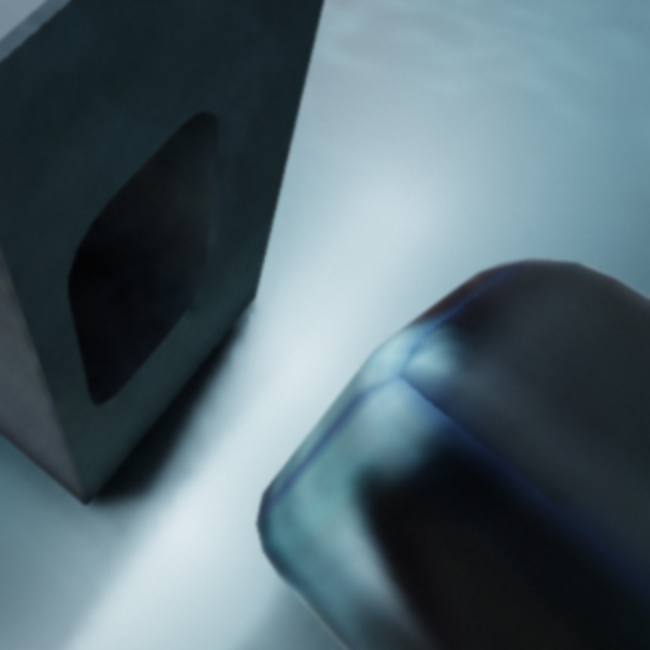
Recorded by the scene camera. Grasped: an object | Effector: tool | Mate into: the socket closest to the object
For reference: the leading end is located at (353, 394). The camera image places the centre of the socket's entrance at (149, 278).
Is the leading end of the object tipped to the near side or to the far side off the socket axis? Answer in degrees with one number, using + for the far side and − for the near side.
5
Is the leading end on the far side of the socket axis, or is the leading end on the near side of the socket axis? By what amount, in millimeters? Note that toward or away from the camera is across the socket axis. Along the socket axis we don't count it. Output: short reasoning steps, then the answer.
Leading end at (353, 394), socket at (149, 278)
Gap along the axis ≈ 27.9 mm
Pushed straight in, it lands at (143, 271)
Its miss has a component of 8.8 px to the near side
Scale that way ≈ 2.55 px/mm
Offset = 8.8 / 2.55 = 3.5 mm
Answer: 3.5 mm to the near side
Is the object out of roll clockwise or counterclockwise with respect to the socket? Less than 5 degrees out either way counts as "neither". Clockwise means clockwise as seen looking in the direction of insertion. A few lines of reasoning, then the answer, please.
Across its leading end, its midline runs from (289, 444) to (412, 348)
Matched to the socket, that would run from (284, 451) to (420, 339)
So it's rolled about 11° clockwise
Answer: Clockwise
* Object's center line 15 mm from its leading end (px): (484, 507)
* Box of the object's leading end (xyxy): [241, 237, 508, 508]
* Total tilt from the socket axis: 13 degrees
